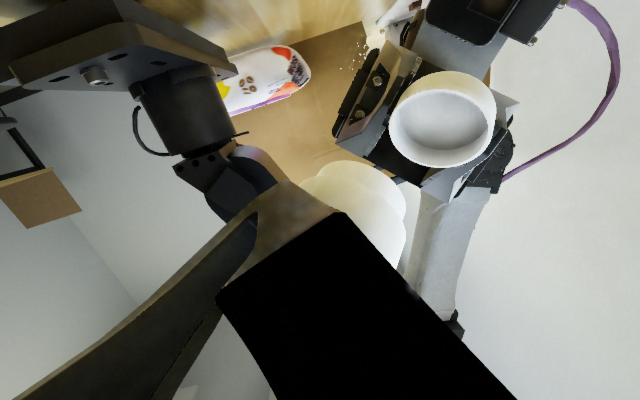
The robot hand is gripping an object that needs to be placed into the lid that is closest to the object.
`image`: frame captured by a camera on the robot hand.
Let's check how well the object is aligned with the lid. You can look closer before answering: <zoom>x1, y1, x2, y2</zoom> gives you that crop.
<zoom>290, 0, 590, 300</zoom>
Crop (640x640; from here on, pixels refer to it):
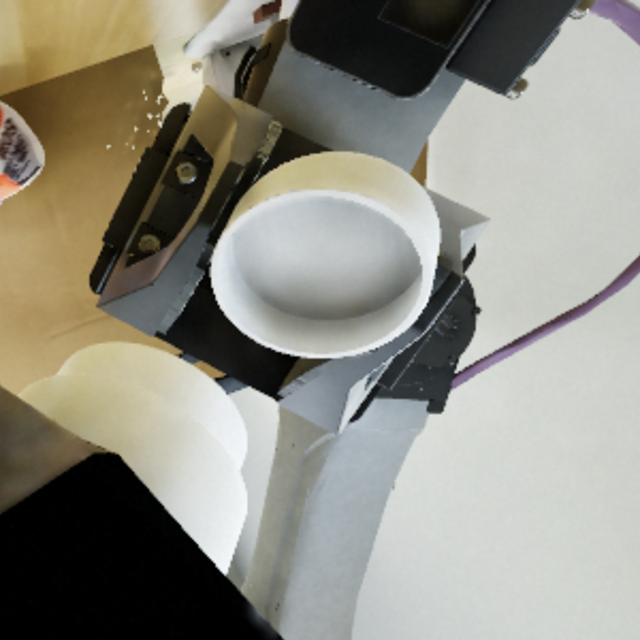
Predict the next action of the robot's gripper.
Tilt the object's rear end 5° farther from the camera, pivoting on its leading end. Move the object 0.015 m right and 0.003 m closer to the camera. Then guide it straight in.
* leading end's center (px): (145, 422)
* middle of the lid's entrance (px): (310, 284)
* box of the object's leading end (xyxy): [57, 342, 246, 488]
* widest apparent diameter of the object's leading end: 203 px
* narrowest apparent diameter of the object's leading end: 126 px
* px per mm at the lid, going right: 6.4
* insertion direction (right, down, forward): [0.44, -0.75, 0.49]
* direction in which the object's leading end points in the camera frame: [0.45, -0.70, 0.55]
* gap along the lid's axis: 0.035 m
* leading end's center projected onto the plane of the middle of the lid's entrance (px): (220, 271)
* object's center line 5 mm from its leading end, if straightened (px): (132, 449)
